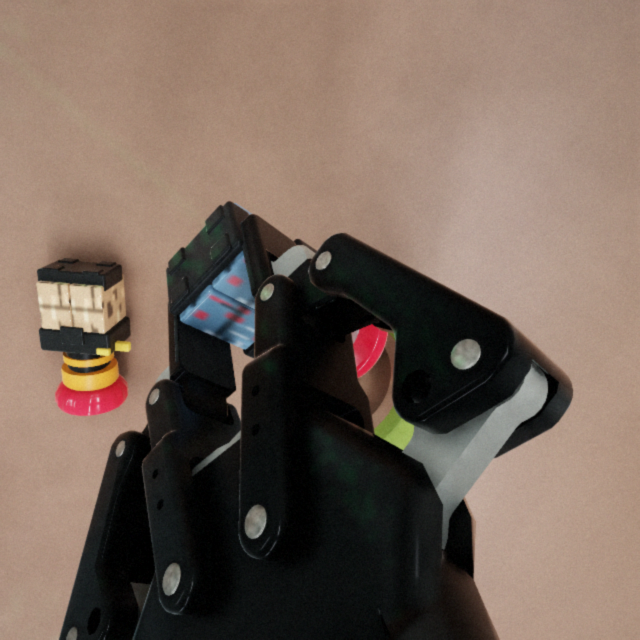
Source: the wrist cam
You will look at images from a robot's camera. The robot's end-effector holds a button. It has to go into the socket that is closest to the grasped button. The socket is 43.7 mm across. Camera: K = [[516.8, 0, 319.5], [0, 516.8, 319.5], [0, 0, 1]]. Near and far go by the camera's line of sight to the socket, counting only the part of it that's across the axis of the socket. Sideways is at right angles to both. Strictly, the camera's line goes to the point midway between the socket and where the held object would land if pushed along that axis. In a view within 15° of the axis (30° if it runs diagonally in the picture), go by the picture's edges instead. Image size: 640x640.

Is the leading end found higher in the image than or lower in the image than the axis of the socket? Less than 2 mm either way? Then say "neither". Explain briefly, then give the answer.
Leading end at (354, 340), socket at (346, 378)
Gap along the axis ≈ 9.4 mm
Pushed straight in, it lands at (365, 347)
Its miss has a component of 36.0 px up in the image
Scale that way ≈ 2.27 px/mm
Offset = 36.0 / 2.27 = 15.9 mm
Answer: Higher
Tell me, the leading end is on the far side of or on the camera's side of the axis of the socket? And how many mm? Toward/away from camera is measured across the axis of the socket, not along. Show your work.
Leading end at (354, 340), socket at (346, 378)
Gap along the axis ≈ 9.4 mm
Pushed straight in, it lands at (365, 347)
Its miss has a component of 0.2 px towards the camera
Scale that way ≈ 1.8 px/mm
Offset = 0.2 / 1.8 = 0.1 mm
Answer: Camera's side, 0.1 mm
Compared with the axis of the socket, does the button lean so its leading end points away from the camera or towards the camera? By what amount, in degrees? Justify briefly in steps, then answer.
Leading end at (354, 340)
50 mm back along its center line: (267, 293)
If it were straight, that would be at (279, 291)
The difference has a component of 9.9 px away from the camera
At about 1.8 px/mm, that's 9.9 / 1.8 = 5.5 mm
Its tail end leans asin(5.5 / 50) = 6° that way, so its leading end points towards the camera
Answer: Towards, 6°
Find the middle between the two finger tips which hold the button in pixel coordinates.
(229, 269)
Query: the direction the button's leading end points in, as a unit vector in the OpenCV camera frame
[0.67, 0.37, 0.64]
